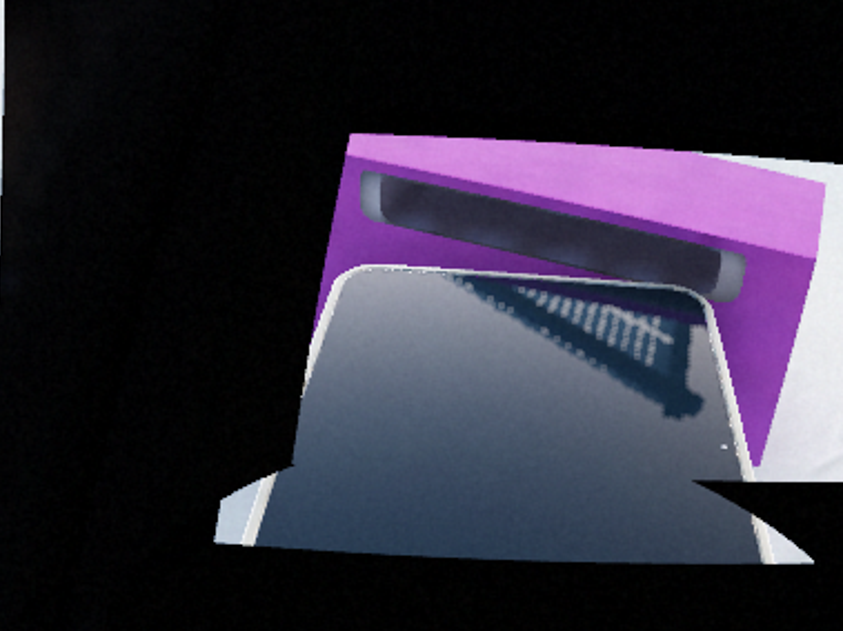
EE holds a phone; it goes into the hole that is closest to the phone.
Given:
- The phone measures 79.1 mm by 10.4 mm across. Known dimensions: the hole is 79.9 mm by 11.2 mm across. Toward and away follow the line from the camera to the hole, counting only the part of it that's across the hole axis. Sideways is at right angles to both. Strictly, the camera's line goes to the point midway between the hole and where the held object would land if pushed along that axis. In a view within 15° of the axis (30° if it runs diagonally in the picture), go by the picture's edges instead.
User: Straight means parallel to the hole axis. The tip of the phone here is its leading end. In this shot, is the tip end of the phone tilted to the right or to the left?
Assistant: It's tilted to the left.
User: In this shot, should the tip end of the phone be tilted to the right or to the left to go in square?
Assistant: It should be tilted to the right.
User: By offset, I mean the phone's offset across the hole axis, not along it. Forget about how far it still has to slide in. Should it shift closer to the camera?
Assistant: Yes
